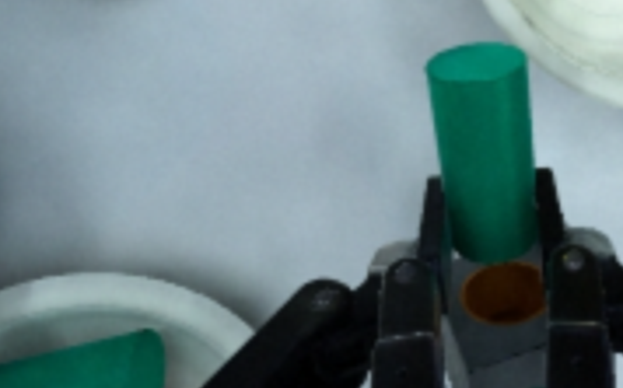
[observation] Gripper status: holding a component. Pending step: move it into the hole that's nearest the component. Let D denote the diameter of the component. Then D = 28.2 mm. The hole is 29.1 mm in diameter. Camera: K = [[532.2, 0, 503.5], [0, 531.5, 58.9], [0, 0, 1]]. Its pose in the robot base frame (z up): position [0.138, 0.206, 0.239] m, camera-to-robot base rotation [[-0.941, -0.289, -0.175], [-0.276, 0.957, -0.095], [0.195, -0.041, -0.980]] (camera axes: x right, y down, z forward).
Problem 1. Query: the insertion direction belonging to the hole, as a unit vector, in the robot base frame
[-0.39, 0.88, -0.28]
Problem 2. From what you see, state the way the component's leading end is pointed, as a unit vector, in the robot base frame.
[-0.41, 0.83, -0.39]
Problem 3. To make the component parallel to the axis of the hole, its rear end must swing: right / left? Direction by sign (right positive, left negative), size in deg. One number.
1
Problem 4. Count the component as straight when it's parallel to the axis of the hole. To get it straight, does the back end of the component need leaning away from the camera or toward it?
Away from the camera
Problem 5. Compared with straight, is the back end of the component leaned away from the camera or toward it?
Toward the camera
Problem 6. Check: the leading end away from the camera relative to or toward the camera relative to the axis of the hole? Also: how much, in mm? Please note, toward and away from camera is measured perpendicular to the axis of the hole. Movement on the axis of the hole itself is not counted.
Toward, 2.5 mm
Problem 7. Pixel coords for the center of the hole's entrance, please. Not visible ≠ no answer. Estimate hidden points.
(507, 290)
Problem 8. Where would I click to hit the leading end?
(494, 232)
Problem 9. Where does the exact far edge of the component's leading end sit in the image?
(492, 204)
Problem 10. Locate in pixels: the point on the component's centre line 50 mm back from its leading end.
(479, 90)
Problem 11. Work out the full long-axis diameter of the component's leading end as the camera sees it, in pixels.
89 px
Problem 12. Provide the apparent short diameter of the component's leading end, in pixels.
60 px
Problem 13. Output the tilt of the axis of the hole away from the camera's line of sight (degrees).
52°
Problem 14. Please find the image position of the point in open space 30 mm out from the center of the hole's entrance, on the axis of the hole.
(500, 210)
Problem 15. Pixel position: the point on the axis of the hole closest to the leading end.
(501, 227)
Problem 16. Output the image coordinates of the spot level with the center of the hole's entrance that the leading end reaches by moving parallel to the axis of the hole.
(500, 296)
